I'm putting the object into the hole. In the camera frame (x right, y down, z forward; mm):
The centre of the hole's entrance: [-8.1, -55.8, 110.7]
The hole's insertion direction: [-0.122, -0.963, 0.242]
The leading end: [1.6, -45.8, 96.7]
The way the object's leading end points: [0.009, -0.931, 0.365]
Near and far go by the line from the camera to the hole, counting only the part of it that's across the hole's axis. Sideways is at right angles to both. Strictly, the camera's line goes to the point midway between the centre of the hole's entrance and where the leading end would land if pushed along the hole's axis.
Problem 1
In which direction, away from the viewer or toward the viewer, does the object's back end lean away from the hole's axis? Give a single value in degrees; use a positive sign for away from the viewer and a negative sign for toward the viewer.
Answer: -8
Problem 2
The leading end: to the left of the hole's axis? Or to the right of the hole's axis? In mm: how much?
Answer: 8.7 mm right
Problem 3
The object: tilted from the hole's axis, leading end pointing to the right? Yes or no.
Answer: yes
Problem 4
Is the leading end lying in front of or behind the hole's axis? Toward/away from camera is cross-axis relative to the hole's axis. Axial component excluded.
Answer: in front
